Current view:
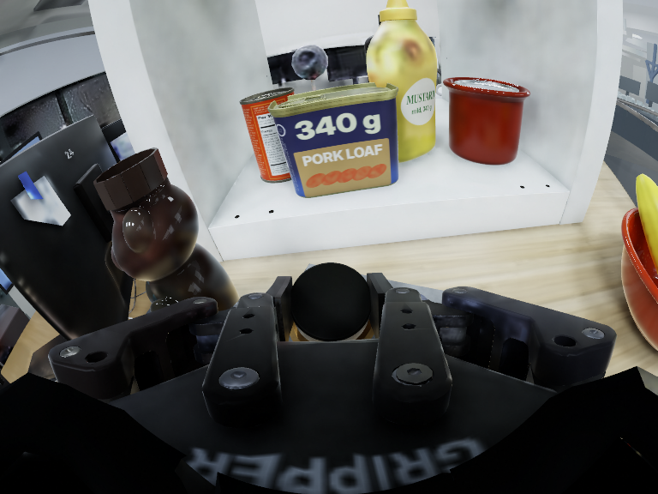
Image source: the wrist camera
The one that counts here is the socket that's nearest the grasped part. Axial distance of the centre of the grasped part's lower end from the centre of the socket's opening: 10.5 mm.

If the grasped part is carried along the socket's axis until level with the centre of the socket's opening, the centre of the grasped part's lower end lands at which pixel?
(333, 321)
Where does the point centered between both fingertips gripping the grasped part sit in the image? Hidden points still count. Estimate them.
(330, 294)
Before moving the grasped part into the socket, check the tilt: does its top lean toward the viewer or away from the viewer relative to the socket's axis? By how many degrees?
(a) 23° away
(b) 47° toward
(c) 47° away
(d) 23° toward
d
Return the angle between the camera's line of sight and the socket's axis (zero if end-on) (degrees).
37°
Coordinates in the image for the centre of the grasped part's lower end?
(331, 309)
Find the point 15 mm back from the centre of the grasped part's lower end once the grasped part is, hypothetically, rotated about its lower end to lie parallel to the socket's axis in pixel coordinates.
(326, 290)
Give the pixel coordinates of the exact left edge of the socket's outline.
(293, 325)
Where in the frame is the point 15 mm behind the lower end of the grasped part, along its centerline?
(330, 300)
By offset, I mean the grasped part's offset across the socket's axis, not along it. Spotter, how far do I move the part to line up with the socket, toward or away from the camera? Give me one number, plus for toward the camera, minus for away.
-3 mm
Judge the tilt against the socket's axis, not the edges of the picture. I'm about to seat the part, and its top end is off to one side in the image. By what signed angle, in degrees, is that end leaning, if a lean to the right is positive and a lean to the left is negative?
3°
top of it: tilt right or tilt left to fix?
left
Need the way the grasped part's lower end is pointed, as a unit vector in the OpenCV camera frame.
[0.03, 0.48, 0.88]
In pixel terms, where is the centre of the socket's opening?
(332, 317)
